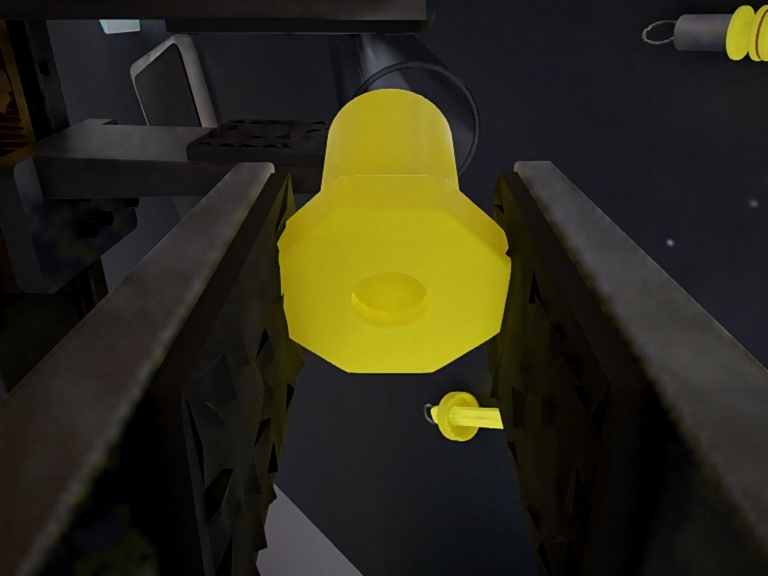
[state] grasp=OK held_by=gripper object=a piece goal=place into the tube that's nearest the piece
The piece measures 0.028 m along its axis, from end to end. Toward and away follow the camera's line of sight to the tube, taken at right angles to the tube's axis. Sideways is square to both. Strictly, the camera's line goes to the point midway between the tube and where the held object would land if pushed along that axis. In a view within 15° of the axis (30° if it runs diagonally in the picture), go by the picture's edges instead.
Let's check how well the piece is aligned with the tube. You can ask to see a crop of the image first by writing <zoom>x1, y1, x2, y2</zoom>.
<zoom>110, 0, 550, 440</zoom>
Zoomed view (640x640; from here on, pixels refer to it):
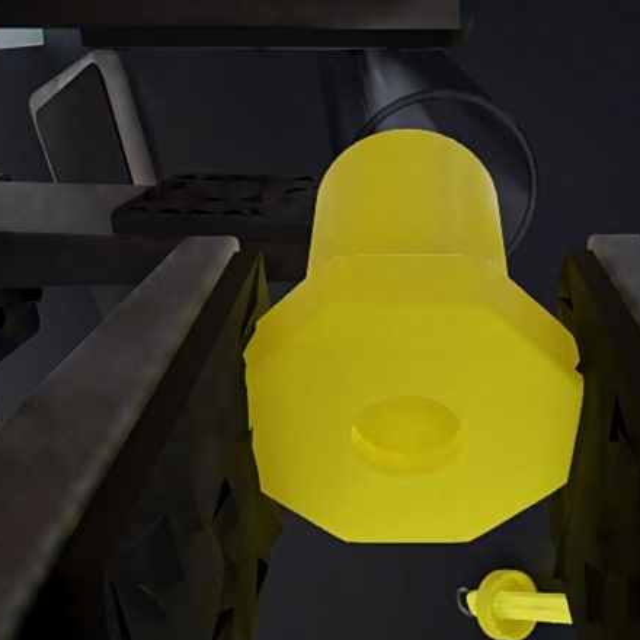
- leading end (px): (407, 209)
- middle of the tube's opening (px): (439, 195)
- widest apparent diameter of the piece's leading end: 180 px
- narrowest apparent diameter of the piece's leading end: 155 px
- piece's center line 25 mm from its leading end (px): (407, 404)
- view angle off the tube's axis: 16 degrees
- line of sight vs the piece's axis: 33 degrees
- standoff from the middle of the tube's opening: 4.3 mm
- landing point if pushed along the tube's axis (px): (402, 197)
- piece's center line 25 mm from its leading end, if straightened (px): (445, 310)
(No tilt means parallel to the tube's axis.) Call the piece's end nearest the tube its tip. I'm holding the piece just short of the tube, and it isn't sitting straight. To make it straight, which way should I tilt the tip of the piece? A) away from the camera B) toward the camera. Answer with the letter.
A
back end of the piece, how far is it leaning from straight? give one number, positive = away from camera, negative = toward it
+14°
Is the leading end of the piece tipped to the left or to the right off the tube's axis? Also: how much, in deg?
right, 12 degrees
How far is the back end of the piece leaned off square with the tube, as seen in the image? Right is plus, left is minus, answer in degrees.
-12°
